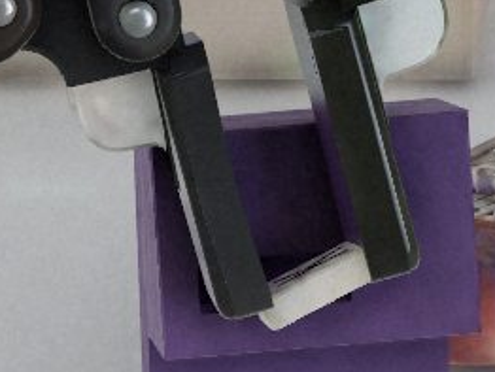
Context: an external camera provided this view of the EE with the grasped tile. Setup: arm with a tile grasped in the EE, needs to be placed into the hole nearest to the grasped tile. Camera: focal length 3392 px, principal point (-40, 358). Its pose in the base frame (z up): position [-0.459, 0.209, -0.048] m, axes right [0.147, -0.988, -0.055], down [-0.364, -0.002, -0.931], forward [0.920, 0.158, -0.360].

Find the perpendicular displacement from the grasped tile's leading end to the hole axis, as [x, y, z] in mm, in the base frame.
[-1.2, 5.2, -0.8]

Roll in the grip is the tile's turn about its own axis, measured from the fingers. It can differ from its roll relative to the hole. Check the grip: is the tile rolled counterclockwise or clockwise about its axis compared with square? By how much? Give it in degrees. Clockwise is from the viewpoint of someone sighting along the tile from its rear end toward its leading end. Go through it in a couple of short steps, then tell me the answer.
Across its leading end, its midline runs from (254, 307) to (372, 245)
Square in the fingers, that would run from (249, 294) to (377, 257)
So it's rolled about 12° counterclockwise
Final answer: counterclockwise, 12°

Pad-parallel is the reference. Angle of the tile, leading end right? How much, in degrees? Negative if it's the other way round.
0

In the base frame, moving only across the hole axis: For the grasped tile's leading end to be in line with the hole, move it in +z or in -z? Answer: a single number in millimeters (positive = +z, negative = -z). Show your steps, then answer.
Move right ≈ -5.3 mm, along [0.18, -0.98, -0.06]
Move down in the image ≈ 1.1 mm, along [-0.23, 0.02, -0.97]
z: -5.3 × -0.06 + 1.1 × -0.97 = -0.7 mm
Final answer: -0.7

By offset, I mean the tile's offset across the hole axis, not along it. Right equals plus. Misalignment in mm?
5.3 mm

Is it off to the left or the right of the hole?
right

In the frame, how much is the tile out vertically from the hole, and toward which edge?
1.1 mm, toward the top edge

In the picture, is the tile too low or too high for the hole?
It's too high in the picture.

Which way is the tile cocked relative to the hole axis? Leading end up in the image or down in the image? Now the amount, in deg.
down, 3°

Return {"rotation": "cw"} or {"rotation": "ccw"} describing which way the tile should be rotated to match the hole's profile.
{"rotation": "cw"}

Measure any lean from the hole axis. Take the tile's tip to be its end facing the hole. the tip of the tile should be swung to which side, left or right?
left

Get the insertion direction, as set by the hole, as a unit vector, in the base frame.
[0.96, 0.19, -0.22]

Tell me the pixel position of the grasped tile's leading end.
(313, 276)

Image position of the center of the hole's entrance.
(274, 282)

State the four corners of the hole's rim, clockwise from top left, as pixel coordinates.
(196, 262), (348, 249), (352, 302), (200, 315)

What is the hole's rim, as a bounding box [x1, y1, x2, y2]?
[196, 249, 352, 315]

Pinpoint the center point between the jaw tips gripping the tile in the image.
(317, 280)

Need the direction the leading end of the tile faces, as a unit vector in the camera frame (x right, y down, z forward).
[0.00, -0.09, 1.00]

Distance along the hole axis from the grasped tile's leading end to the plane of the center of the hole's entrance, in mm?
Can't tell exactly when looking along the axis: probably 0 to 44 mm. A look from the side would settle it.

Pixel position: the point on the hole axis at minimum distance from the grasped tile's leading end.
(276, 284)

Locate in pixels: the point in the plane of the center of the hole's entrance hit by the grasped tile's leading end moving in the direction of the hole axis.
(310, 274)
